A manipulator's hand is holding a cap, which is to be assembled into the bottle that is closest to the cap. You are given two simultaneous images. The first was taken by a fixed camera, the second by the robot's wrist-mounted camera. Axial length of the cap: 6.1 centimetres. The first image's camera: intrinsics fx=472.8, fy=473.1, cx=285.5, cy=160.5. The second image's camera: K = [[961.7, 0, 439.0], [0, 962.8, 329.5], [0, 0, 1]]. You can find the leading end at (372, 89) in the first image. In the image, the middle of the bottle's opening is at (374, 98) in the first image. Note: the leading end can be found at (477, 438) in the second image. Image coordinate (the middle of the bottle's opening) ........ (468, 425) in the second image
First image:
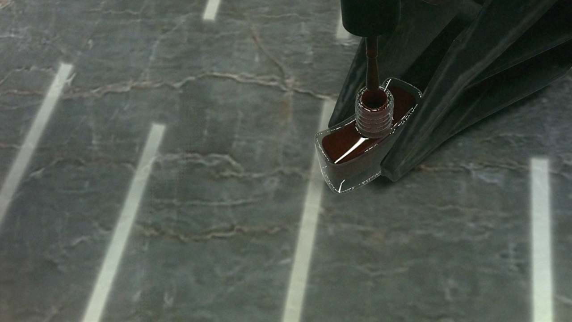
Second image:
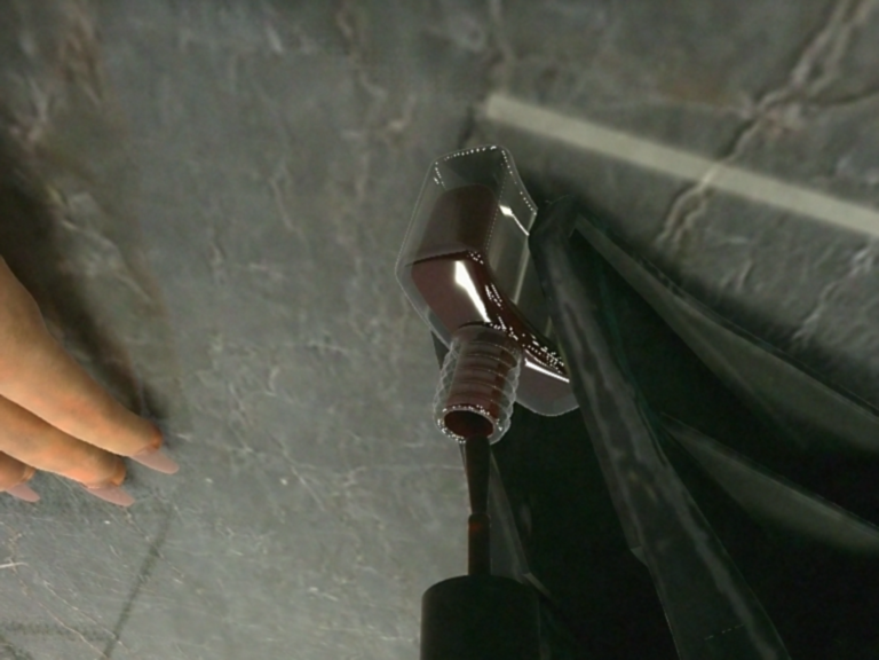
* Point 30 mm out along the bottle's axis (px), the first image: (377, 32)
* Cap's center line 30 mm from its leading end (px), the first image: (370, 2)
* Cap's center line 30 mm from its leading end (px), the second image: (478, 638)
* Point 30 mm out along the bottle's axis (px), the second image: (417, 616)
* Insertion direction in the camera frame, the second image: [0.24, -0.76, 0.60]
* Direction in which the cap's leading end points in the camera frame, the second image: [0.02, -0.76, 0.65]
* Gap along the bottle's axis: 2 mm
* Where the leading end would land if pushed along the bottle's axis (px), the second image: (480, 426)
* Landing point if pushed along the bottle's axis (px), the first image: (372, 93)
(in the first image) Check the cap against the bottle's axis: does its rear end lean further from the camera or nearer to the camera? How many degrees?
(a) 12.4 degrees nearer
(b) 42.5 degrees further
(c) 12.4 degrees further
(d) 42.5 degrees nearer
c
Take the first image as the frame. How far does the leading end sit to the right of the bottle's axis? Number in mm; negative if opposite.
-1
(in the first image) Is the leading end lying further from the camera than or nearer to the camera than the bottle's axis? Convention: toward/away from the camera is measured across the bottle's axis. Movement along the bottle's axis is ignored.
Further
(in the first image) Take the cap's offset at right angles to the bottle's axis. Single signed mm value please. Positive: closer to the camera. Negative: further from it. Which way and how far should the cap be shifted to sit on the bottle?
2
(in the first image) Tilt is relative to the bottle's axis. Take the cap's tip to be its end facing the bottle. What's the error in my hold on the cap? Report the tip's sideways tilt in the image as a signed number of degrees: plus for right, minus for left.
2.9°
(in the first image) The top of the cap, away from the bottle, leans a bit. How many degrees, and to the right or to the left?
2.9° to the left
